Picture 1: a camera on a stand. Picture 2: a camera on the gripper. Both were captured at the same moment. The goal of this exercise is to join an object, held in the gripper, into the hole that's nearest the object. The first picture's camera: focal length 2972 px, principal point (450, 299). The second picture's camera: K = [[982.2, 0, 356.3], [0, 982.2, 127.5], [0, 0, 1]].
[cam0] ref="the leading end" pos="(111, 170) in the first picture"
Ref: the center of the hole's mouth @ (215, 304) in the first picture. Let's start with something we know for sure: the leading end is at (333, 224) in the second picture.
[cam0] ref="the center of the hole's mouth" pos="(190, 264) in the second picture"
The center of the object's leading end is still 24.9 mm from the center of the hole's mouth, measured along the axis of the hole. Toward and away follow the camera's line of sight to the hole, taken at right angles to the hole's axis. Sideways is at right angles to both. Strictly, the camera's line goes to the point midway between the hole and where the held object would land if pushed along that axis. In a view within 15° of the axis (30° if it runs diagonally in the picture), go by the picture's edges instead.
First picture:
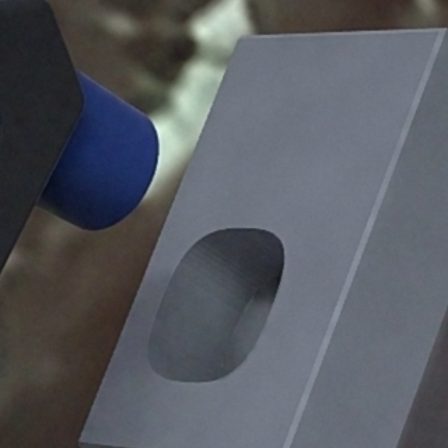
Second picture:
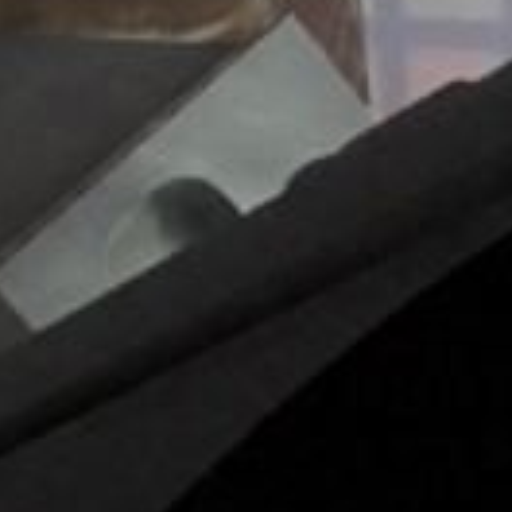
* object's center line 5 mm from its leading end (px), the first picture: (82, 155)
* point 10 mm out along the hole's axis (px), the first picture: (160, 269)
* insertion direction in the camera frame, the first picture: [0.63, 0.43, 0.65]
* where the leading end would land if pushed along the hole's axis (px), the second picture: (237, 253)
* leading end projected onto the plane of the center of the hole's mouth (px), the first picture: (251, 260)
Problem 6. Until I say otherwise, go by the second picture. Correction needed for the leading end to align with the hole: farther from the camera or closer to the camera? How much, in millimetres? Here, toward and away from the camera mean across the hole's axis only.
7.2 mm closer
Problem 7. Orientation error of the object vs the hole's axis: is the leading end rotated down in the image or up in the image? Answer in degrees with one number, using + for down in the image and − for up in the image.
-7
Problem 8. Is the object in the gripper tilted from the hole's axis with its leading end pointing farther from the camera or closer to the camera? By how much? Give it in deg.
2° farther
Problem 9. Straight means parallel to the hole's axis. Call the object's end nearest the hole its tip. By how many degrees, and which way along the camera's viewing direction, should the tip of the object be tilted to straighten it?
2° toward the camera
